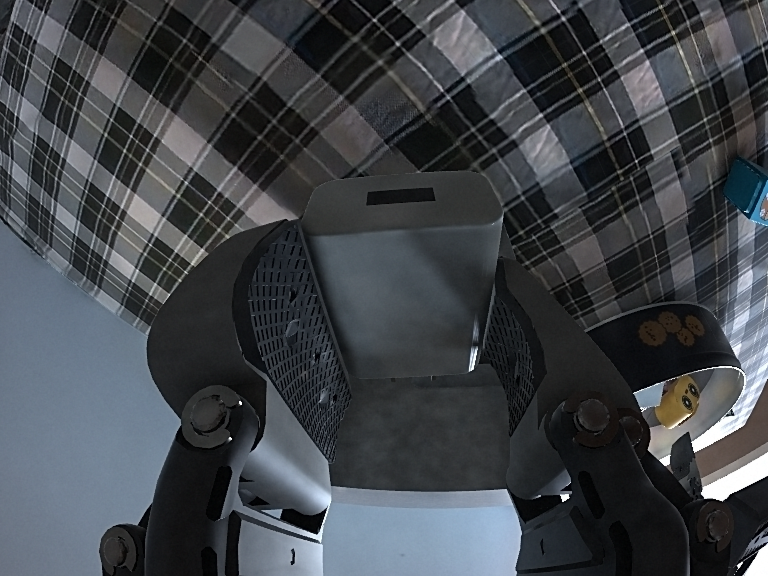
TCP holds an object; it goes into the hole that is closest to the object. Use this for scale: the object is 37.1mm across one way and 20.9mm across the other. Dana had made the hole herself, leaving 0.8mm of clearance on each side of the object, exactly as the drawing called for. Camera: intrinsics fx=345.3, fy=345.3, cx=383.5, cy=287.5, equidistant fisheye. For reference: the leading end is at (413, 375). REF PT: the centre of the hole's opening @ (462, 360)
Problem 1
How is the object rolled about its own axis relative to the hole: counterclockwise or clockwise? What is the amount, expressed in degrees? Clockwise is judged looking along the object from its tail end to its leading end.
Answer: Counterclockwise, 4°
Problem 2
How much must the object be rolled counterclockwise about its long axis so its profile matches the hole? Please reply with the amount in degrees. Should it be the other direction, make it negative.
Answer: -4
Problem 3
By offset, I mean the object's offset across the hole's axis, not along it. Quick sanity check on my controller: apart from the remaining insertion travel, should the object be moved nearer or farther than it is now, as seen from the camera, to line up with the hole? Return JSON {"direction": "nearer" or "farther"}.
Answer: {"direction": "farther"}
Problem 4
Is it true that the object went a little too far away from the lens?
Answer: No
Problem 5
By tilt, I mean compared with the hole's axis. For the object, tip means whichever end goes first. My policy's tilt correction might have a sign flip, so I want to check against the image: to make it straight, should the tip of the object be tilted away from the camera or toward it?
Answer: The tip should be tilted toward the camera.
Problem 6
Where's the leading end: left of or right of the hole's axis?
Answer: Left
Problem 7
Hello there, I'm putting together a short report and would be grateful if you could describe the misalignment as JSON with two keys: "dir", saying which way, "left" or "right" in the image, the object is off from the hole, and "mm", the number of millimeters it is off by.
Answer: {"dir": "left", "mm": 16}
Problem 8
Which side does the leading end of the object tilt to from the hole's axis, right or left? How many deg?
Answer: Left, 1°
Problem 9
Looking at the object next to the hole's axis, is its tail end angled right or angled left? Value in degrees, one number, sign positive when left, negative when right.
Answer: -1
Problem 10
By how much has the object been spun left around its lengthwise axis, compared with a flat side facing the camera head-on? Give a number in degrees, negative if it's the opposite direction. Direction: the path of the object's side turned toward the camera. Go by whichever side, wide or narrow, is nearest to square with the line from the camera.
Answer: 1
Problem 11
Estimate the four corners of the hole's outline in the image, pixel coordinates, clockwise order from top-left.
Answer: (409, 337), (510, 334), (519, 384), (407, 387)
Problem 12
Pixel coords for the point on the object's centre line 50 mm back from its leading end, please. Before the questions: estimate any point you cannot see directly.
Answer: (405, 252)
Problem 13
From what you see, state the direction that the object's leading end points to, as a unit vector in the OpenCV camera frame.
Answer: [0.10, 0.71, 0.69]
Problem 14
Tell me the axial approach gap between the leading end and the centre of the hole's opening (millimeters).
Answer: 8 mm
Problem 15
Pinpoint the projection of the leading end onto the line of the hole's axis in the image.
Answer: (463, 346)
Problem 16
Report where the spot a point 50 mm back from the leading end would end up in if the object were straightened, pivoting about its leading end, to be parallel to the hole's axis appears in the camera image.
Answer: (401, 247)
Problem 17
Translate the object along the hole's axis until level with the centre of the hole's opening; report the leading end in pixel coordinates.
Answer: (414, 388)
